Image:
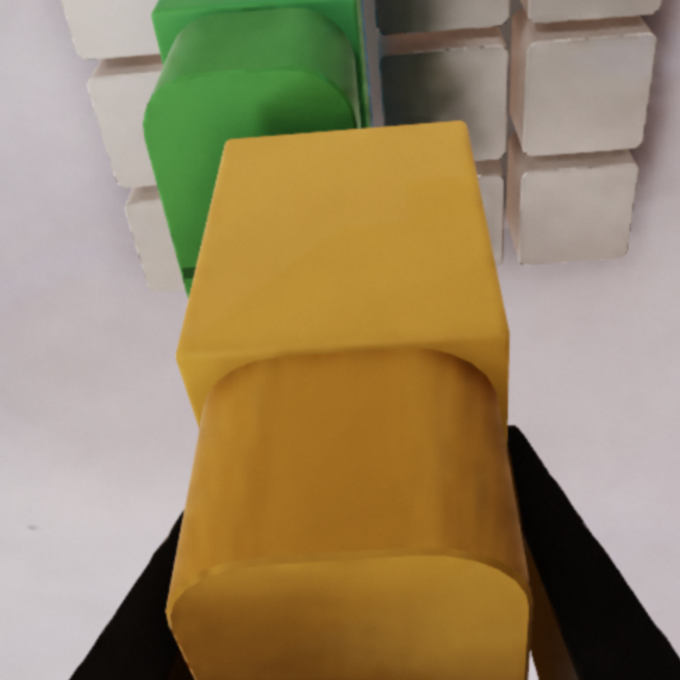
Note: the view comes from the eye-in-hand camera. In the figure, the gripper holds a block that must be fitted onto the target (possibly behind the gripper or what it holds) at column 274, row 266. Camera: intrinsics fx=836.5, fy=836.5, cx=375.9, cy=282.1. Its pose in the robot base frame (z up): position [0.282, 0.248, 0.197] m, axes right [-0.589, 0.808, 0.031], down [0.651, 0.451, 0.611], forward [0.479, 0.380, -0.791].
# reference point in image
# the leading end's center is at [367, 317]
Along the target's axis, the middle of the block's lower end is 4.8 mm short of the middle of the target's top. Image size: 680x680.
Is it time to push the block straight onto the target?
Not yet. Tilt the block's tail end 2° to the near side, pivoting on its leading end. Shift the block 14 mm left and 5 mm to the near side. Then guide it straight on.
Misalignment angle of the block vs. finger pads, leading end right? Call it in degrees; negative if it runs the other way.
-1
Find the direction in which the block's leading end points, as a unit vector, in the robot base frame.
[-0.04, -0.01, -1.00]
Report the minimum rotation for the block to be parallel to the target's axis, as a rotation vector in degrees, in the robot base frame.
[0, -2, 0]
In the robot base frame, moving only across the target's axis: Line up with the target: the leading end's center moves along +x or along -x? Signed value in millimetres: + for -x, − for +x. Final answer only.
-3
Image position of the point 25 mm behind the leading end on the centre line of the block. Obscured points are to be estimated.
[368, 456]
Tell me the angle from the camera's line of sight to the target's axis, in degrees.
37
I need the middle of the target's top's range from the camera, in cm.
12.1 cm
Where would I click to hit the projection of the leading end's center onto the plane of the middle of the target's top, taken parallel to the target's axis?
[366, 296]
